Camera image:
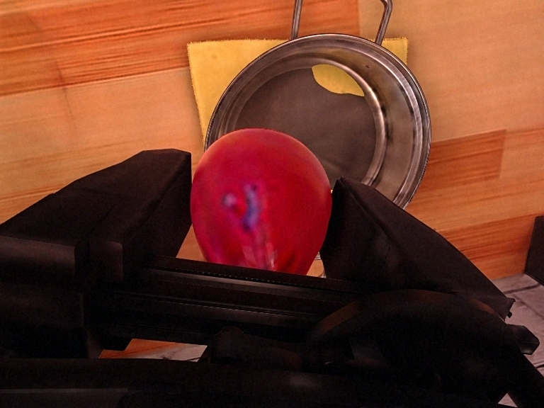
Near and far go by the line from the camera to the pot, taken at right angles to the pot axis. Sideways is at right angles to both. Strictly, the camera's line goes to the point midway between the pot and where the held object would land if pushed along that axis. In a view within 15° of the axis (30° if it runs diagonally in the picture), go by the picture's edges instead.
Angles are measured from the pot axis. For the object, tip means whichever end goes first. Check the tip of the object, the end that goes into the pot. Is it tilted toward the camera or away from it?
Away from it

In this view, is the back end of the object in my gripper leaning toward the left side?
Yes

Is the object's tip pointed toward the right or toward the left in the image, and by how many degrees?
Toward the right, 3°

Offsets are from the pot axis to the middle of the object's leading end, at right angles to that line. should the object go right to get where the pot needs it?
yes

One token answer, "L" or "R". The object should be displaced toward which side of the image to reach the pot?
R
